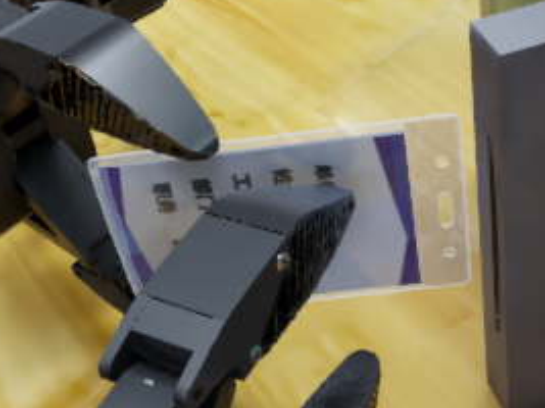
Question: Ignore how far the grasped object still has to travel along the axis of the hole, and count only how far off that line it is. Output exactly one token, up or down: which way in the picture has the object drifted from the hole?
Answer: up
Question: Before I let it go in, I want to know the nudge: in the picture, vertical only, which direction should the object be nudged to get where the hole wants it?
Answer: Down
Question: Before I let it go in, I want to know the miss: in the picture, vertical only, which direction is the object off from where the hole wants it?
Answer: Up
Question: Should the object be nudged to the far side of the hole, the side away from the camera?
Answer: Yes
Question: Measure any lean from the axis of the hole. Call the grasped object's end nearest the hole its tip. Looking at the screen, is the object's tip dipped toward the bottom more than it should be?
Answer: Yes
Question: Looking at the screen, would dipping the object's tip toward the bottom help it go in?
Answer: No
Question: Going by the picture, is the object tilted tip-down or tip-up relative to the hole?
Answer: tip-down
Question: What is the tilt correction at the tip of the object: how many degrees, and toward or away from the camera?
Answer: 11° away from the camera
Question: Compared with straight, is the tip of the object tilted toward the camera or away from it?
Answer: The tip is tilted 11° toward the camera.
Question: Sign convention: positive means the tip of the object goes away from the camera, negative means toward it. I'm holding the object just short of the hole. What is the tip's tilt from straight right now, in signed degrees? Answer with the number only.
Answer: -11
